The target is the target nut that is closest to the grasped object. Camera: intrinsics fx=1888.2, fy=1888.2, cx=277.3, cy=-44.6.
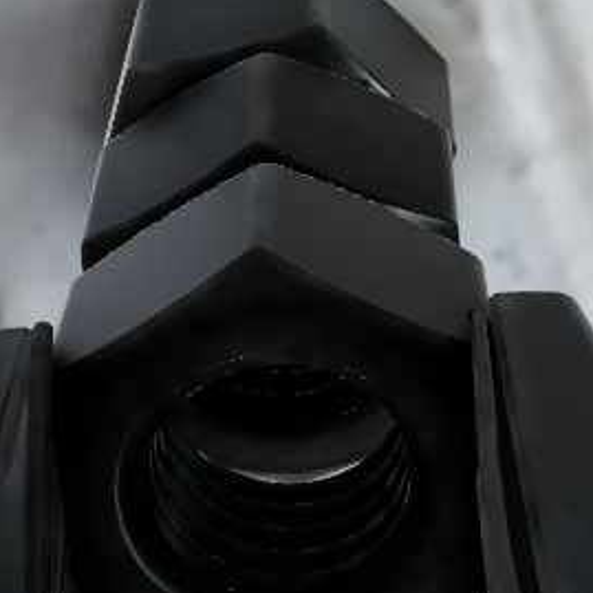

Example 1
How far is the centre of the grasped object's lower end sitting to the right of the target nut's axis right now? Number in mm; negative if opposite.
0.6
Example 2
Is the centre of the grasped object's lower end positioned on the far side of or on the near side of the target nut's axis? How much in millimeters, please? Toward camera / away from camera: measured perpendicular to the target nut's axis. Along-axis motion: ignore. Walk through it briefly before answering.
Leading end at (284, 367), target nut at (275, 334)
Gap along the axis ≈ 6.3 mm
Pushed straight on, it lands at (288, 294)
Its miss has a component of 40.4 px to the near side
Scale that way ≈ 14.7 px/mm
Offset = 40.4 / 14.7 = 2.7 mm
So: 2.7 mm to the near side
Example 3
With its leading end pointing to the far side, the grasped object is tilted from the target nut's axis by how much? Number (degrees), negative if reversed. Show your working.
Leading end at (284, 367)
10 mm back along its center line: (279, 473)
If it were straight, that would be at (278, 503)
The difference has a component of 28.1 px to the near side
At about 16.4 px/mm, that's 28.1 / 16.4 = 1.7 mm
Its back end leans asin(1.7 / 10) = 10° that way, so its leading end points to the far side
So: 10
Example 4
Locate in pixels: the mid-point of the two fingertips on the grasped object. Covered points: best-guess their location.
(279, 414)
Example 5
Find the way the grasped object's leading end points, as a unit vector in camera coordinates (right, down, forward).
[0.03, -0.29, 0.96]
